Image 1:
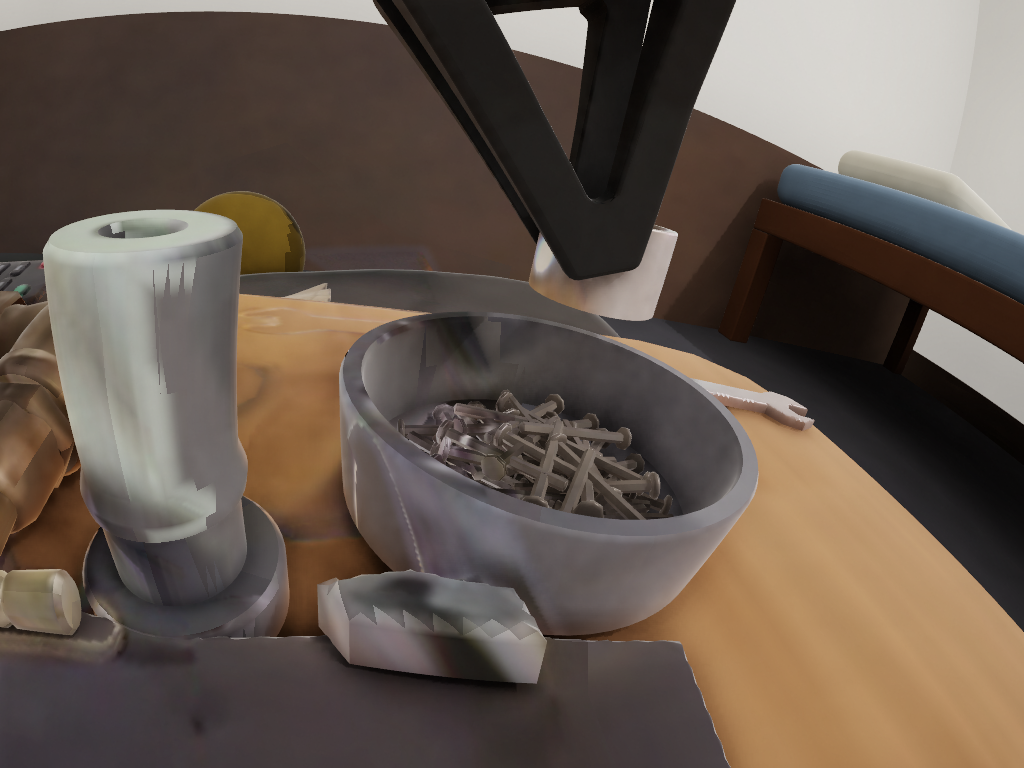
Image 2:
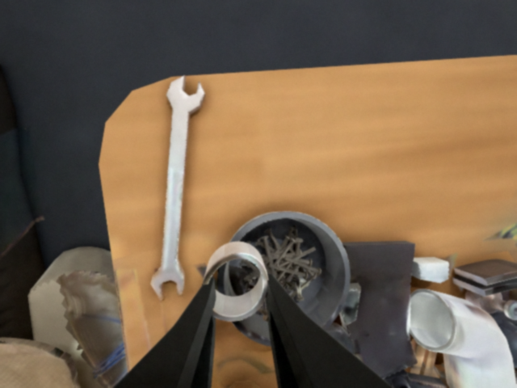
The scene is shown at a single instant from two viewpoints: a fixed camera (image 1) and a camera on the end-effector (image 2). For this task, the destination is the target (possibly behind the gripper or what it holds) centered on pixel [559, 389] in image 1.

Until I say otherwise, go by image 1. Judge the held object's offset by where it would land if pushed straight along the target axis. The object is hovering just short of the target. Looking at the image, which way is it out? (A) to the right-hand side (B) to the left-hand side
A
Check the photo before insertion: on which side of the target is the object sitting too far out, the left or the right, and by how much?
The right, 0.9 mm
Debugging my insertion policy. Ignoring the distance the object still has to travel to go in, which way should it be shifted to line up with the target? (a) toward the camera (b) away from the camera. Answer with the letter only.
a
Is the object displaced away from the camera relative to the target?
Yes
